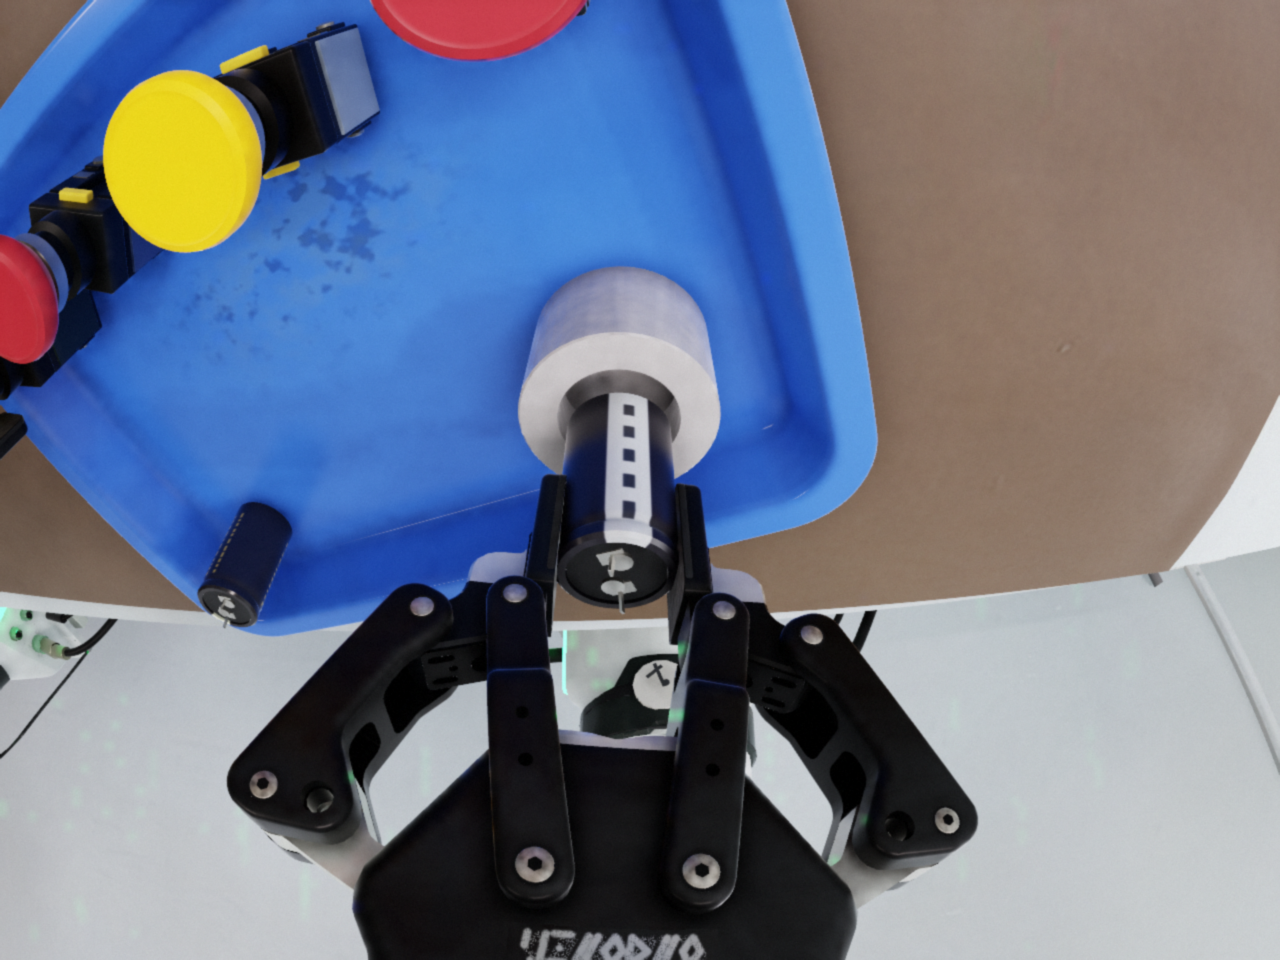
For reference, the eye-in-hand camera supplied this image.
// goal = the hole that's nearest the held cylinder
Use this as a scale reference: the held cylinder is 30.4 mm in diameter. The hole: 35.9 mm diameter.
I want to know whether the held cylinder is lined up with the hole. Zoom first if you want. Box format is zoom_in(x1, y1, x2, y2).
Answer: zoom_in(440, 210, 840, 610)
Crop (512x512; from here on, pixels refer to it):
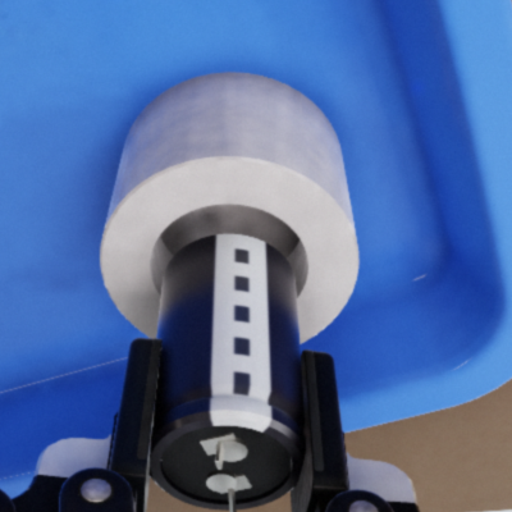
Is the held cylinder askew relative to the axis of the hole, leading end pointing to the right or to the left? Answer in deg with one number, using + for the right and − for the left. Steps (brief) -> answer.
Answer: Leading end at [229, 284]
50 mm back along its center line: [226, 459]
If it were straight, that would be at [224, 456]
The difference has a component of 2.1 px to the right
At about 5.37 px/mm, that's 2.1 / 5.37 = 0.4 mm
Its back end leans asin(0.4 / 50) = 0° that way
Final answer: 0
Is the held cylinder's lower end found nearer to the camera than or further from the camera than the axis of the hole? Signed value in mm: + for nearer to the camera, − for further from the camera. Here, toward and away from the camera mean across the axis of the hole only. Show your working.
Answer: Leading end at [229, 284], hole at [229, 269]
Gap along the axis ≈ 0.6 mm
Pushed straight in, it lands at [229, 282]
Its miss has a component of 12.9 px further from the camera
Scale that way ≈ 3.4 px/mm
Offset = 12.9 / 3.4 = 3.8 mm
Final answer: -3.8
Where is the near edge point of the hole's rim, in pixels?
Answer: [231, 204]
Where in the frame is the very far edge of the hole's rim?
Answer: [227, 327]
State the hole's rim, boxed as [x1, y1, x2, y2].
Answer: [149, 204, 307, 327]
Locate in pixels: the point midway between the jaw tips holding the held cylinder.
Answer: [227, 378]
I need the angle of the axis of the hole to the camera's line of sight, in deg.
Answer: 39
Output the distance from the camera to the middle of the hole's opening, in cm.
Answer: 18.8 cm
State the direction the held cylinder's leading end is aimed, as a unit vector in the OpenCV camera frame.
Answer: [-0.01, -0.70, 0.71]
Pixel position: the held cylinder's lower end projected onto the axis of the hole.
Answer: [229, 271]
